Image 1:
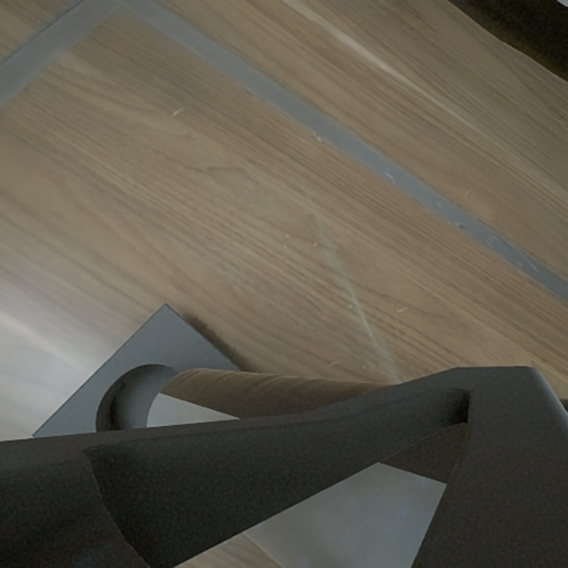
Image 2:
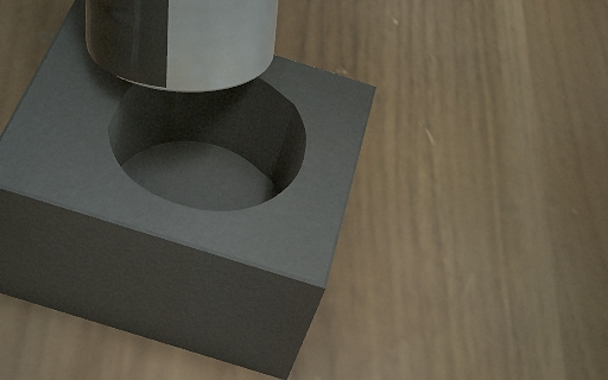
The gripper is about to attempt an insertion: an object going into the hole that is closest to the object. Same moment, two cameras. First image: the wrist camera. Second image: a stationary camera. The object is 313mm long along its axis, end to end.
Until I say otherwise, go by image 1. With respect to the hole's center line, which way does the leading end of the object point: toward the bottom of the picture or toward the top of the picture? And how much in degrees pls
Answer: 3° up
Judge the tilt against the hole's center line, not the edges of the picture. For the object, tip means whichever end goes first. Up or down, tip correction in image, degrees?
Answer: Down 3°
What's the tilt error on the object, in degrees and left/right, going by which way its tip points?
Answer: 19° left
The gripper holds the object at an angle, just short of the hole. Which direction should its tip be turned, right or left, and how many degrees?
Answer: Right, 19 degrees
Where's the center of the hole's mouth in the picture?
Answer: [149, 416]
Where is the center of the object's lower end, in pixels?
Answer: [195, 417]
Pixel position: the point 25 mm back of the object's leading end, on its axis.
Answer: [215, 425]
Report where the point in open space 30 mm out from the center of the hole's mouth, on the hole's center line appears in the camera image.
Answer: [142, 423]
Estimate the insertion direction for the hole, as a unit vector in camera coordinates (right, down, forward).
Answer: [-0.25, 0.24, 0.94]
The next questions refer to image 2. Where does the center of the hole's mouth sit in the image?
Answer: [210, 132]
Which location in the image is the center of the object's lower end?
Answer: [181, 50]
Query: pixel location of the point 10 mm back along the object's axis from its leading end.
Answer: [182, 13]
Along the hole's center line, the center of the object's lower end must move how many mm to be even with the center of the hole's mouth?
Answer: 7.0 mm
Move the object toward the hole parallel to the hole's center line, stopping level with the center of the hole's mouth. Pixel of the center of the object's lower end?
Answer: [178, 69]
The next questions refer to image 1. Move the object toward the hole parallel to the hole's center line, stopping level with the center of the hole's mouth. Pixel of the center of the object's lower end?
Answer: [194, 416]
